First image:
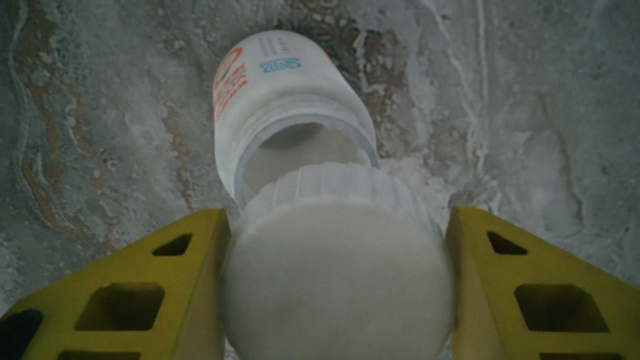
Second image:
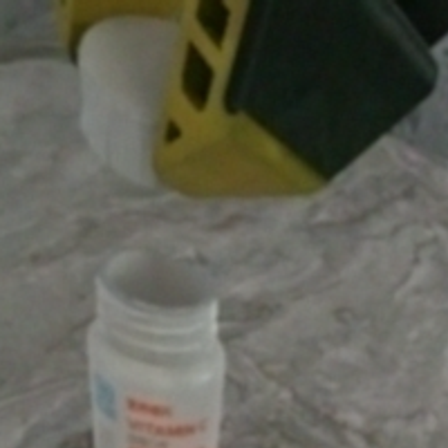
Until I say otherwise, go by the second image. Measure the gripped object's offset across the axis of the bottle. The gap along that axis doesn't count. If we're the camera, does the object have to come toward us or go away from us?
toward us

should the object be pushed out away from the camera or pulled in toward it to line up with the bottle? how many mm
pulled in toward the camera, 0.7 mm

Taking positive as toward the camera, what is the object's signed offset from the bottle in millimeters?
-0.7 mm

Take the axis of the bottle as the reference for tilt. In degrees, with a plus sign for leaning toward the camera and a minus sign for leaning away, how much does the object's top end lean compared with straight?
+11°

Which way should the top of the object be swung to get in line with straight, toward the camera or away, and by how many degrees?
Away from the camera, 11°

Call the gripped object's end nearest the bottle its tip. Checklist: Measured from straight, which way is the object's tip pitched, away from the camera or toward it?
The tip is pitched 11° away from the camera.
